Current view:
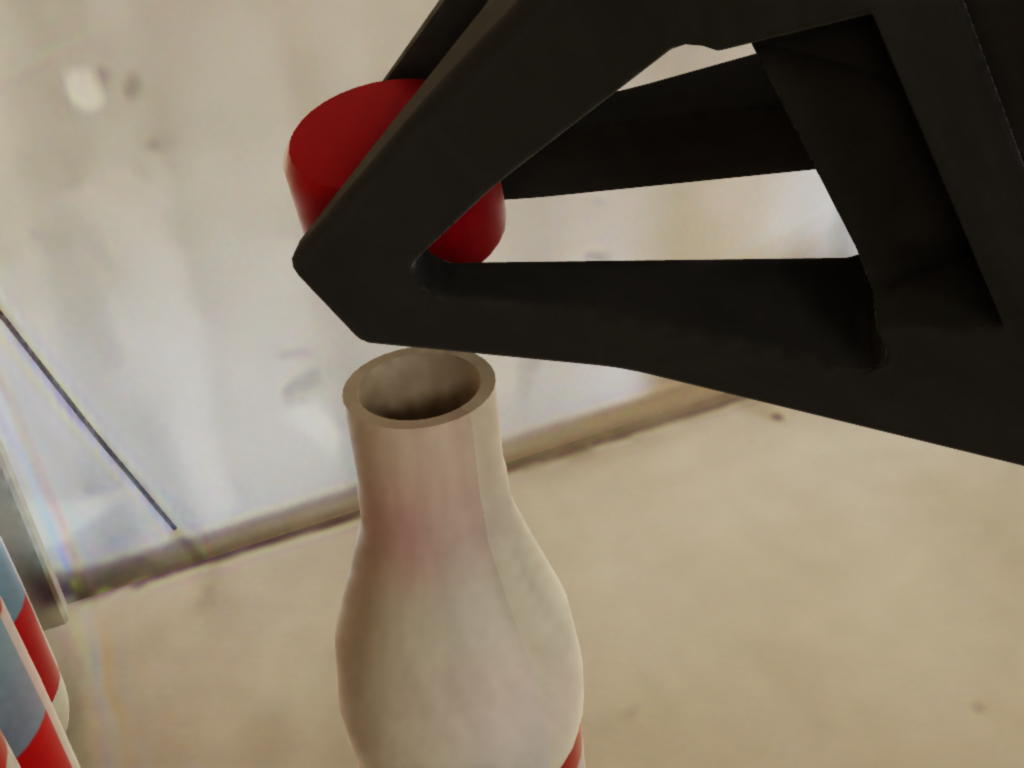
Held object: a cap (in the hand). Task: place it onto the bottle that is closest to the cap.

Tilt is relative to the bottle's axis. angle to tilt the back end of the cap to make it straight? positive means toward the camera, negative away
-13.6°

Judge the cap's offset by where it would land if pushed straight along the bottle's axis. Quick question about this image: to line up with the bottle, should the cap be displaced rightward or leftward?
It should be displaced leftward.

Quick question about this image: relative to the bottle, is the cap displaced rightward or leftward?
It's displaced rightward.

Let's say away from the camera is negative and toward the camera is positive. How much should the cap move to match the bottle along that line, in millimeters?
-1 mm

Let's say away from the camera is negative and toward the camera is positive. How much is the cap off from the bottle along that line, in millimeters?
+1 mm

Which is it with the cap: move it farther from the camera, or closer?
Move it farther from the camera, 1 mm.

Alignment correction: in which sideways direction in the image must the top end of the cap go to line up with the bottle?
Right
